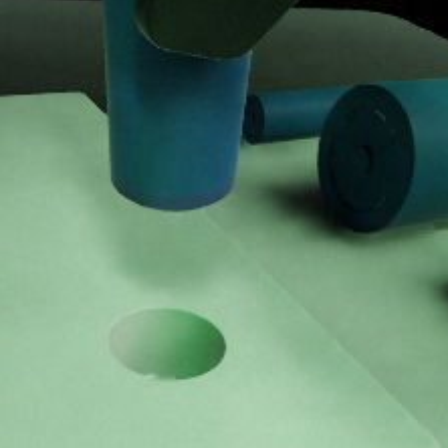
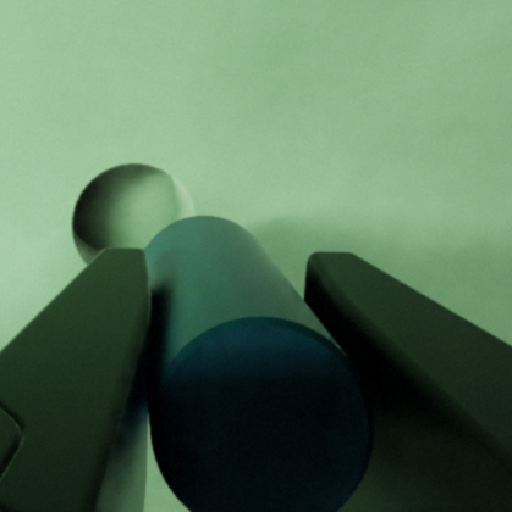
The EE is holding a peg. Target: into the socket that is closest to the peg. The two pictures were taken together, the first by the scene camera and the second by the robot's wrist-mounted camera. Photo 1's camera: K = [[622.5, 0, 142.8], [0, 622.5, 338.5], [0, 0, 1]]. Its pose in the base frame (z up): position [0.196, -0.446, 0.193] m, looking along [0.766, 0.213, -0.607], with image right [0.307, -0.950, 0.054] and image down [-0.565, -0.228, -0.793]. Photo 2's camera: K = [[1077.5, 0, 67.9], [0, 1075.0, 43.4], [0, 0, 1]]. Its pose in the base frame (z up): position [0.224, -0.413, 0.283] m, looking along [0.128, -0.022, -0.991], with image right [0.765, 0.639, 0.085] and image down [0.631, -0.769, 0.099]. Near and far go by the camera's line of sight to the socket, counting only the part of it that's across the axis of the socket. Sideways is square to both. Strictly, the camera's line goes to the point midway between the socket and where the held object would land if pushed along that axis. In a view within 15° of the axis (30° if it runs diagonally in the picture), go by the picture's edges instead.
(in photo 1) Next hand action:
Swing the peg's rear end 9° to the far side, pivoting on its leading end. Move the peg 1.2 mm right and 5.0 mm to the near side. Then guide it straight in.
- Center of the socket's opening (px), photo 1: (166, 340)
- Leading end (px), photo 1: (172, 177)
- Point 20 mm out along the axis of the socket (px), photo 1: (179, 213)
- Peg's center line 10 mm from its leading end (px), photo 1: (176, 102)
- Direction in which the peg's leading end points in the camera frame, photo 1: [-0.01, 0.69, 0.72]
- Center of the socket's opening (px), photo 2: (133, 223)
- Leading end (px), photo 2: (204, 282)
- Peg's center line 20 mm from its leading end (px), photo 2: (221, 327)
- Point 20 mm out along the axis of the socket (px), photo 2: (158, 268)
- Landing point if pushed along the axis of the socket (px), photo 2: (170, 231)
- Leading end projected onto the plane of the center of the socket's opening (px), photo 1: (160, 319)

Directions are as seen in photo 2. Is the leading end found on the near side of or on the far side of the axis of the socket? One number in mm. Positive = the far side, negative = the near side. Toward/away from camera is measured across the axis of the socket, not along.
3.6

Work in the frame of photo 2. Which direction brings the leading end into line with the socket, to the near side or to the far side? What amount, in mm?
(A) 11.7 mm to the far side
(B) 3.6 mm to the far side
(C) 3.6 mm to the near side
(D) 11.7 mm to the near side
C

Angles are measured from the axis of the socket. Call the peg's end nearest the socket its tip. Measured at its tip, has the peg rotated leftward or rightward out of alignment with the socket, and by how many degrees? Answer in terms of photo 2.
Rightward, 3°

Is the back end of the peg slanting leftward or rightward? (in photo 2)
It slants leftward.

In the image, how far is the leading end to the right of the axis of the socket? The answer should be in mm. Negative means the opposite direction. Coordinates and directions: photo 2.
3.8
